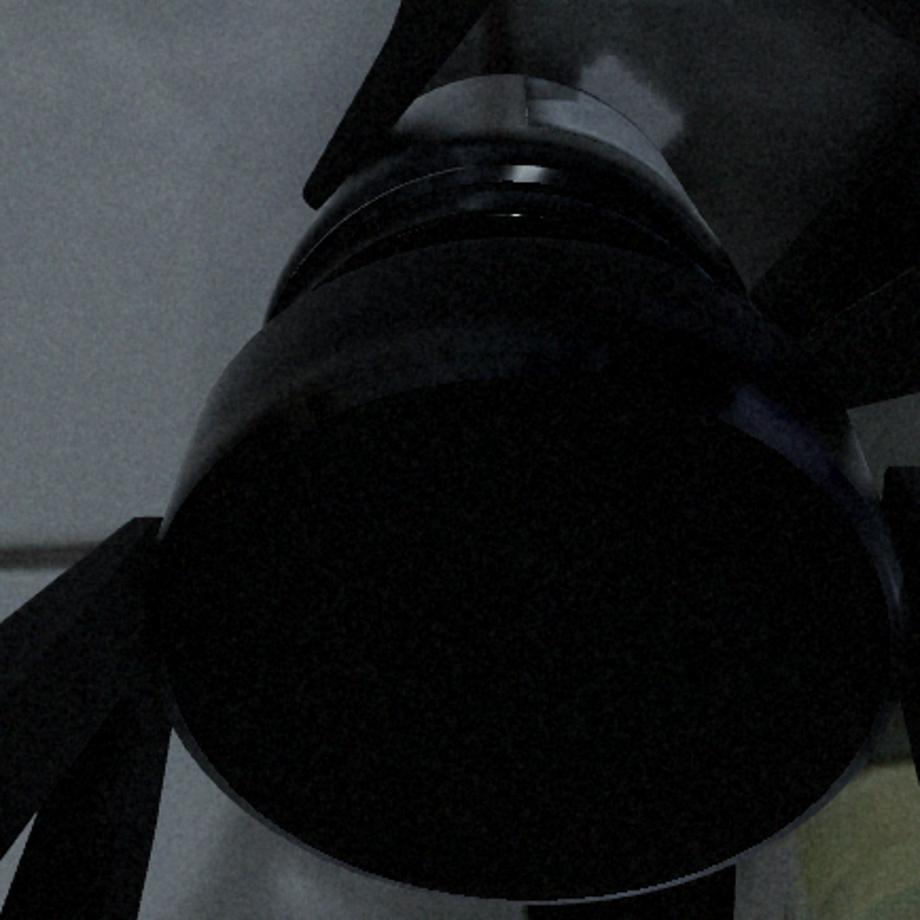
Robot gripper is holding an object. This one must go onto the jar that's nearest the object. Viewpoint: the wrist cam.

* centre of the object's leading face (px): (522, 525)
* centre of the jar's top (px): (509, 477)
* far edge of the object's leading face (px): (524, 759)
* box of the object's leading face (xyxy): [183, 233, 863, 757]
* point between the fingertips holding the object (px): (522, 546)
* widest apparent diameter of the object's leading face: 681 px
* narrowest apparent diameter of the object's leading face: 522 px
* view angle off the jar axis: 25°
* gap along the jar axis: 12 mm
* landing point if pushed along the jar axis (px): (521, 470)

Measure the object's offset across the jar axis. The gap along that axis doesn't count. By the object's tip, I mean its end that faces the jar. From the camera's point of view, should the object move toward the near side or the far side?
Toward the far side.

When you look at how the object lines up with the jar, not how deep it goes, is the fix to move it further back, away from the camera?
Yes

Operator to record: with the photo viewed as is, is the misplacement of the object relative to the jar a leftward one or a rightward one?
Rightward

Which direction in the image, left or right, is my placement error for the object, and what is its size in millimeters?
Right, 1 mm

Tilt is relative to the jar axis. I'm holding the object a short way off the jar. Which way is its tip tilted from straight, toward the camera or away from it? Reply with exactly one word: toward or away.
toward

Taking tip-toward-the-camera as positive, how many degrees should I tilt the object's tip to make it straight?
-17 degrees
